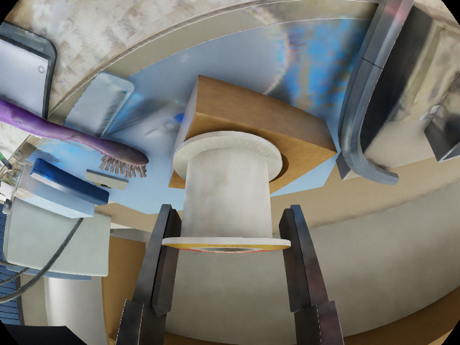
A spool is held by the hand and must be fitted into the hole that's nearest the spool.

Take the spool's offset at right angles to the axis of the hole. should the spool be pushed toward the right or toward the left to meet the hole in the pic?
toward the right
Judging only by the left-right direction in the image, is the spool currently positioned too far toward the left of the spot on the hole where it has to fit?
Yes
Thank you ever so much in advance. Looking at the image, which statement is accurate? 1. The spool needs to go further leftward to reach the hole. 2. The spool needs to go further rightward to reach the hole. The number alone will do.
2
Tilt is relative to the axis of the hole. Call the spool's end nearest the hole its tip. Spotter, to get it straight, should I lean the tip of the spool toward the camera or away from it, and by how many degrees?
Toward the camera, 2°
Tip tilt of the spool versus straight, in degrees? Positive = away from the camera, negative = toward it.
+2°
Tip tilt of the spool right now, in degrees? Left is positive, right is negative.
-4°
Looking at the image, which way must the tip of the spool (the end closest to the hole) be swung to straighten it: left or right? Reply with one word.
left
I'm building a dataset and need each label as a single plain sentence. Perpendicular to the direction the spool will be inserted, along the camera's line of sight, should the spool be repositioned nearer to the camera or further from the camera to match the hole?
It should be repositioned further from the camera.
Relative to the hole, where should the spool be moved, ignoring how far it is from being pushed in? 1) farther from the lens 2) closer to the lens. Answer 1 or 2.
1
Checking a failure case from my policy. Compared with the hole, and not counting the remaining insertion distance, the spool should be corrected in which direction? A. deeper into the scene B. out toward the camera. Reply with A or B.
A
